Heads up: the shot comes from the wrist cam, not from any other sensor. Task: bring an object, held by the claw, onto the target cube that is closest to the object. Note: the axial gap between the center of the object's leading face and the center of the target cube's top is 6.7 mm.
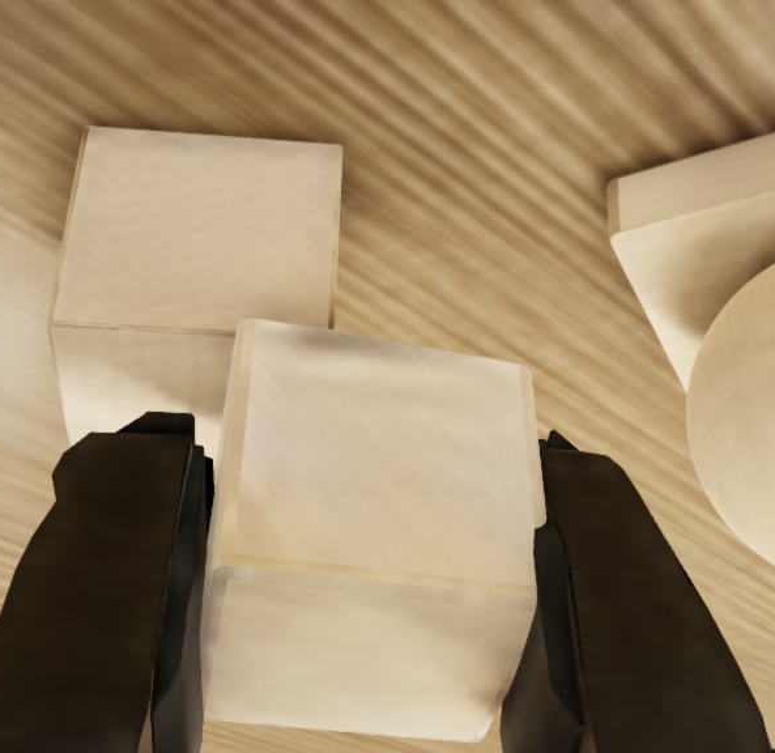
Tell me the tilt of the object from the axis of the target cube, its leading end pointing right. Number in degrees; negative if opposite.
1
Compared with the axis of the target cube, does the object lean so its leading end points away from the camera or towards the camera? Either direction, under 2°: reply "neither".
Away
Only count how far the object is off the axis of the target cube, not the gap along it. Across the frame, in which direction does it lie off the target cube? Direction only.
right
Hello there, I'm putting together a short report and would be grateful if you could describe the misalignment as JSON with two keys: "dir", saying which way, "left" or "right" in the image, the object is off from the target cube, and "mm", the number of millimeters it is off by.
{"dir": "right", "mm": 19.3}
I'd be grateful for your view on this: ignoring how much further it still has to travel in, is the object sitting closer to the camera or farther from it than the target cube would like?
closer
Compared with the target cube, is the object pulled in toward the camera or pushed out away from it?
Pulled in
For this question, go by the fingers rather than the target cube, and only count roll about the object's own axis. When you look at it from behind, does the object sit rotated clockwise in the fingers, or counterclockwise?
clockwise
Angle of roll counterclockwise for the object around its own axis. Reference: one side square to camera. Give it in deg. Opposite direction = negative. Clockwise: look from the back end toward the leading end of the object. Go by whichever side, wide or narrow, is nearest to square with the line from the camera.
-11
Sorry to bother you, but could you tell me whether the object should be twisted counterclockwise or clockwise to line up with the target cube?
Counterclockwise
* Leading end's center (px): (365,429)
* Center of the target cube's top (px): (193,405)
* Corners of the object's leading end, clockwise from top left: (240,312), (545,358), (466,526), (204,493)
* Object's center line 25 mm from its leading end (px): (362,631)
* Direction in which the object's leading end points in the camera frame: [-0.01, -0.75, 0.66]
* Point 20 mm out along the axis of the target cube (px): (178,563)
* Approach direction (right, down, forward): [-0.01, -0.82, 0.57]
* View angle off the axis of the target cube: 57°
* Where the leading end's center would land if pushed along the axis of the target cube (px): (365,379)
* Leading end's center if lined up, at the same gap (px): (188,455)
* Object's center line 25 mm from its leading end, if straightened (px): (363,645)
